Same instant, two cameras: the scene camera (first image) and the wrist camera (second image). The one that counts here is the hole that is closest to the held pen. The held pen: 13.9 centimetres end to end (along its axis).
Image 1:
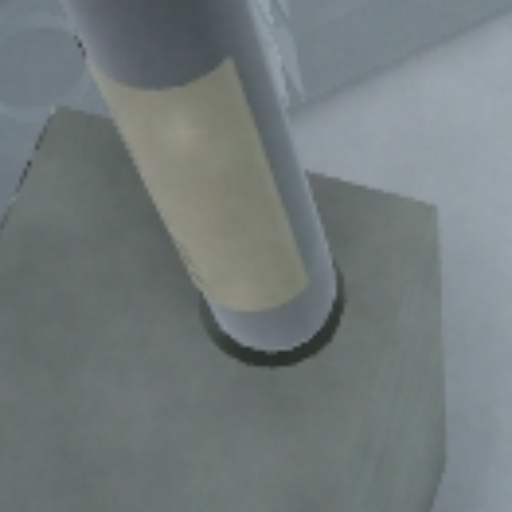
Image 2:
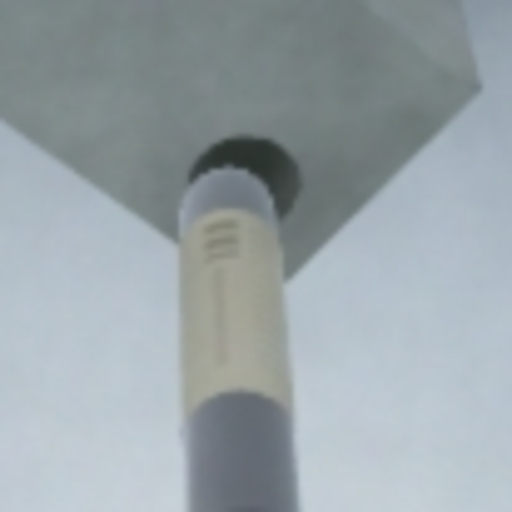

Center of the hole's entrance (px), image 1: (273, 296)
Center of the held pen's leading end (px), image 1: (277, 302)
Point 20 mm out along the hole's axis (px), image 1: (246, 177)
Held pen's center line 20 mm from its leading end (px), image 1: (233, 190)
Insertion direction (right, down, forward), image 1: [0.07, 0.47, 0.88]
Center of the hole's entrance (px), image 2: (244, 186)
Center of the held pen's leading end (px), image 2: (226, 201)
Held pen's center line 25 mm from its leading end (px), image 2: (233, 328)
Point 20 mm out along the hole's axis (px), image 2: (252, 296)
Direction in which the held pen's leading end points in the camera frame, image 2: [-0.02, -0.62, 0.78]
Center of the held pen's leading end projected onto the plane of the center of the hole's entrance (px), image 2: (226, 186)
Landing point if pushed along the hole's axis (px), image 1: (281, 317)
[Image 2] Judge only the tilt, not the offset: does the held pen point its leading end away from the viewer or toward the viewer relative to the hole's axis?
Away
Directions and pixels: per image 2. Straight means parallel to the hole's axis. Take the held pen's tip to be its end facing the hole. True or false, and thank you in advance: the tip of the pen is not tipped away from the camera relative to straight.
False
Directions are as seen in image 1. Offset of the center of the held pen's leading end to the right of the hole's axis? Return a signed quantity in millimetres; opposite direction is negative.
+0.2
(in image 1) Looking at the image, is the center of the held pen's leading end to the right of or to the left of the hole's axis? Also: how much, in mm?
0.2 mm right
